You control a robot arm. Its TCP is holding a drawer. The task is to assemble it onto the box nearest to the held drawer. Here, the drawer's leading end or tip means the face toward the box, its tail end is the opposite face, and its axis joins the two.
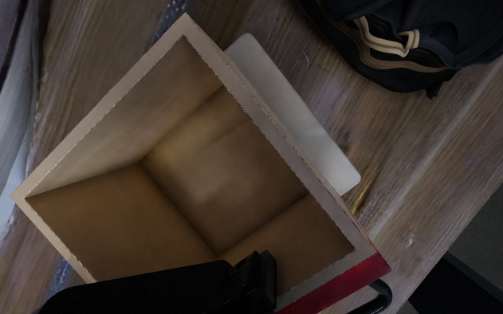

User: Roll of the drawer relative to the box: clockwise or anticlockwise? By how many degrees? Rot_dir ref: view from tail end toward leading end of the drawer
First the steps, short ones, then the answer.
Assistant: Across its leading end, its midline runs from [179, 115] to [278, 236]
Matched to the box, that would run from [178, 116] to [278, 236]
So it's rolled about 0°
Answer: 0°
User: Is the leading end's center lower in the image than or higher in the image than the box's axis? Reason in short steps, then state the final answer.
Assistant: Leading end at [229, 177], box at [237, 167]
Gap along the axis ≈ 12.7 mm
Pushed straight on, it lands at [231, 173]
Its miss has a component of 5.3 px toward the bottom of the picture
Scale that way ≈ 1.18 px/mm
Offset = 5.3 / 1.18 = 4.5 mm
Answer: lower
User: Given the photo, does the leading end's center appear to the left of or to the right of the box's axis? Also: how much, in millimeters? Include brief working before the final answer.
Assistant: Leading end at [229, 177], box at [237, 167]
Gap along the axis ≈ 12.7 mm
Pushed straight on, it lands at [231, 173]
Its miss has a component of 5.9 px to the left
Scale that way ≈ 1.21 px/mm
Offset = 5.9 / 1.21 = 4.9 mm
Answer: left, 4.9 mm
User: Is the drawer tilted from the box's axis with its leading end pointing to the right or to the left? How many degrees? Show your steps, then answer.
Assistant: Leading end at [229, 177]
50 mm back along its center line: [210, 198]
If it were straight, that would be at [221, 201]
The difference has a component of 10.8 px to the left
At about 1.74 px/mm, that's 10.8 / 1.74 = 6.2 mm
Its tail end leans asin(6.2 / 50) = 7° that way, so its leading end points to the right
Answer: right, 7°
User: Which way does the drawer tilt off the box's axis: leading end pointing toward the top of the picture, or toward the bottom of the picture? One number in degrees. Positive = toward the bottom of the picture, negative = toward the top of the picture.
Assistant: 1
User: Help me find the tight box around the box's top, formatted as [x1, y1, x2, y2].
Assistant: [108, 28, 364, 280]
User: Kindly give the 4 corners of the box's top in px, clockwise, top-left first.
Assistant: [108, 155], [248, 28], [364, 179], [228, 280]
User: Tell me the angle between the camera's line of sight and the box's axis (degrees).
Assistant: 14°
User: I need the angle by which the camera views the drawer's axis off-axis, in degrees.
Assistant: 19°
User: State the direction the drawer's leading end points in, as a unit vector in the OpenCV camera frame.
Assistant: [0.14, -0.18, 0.97]
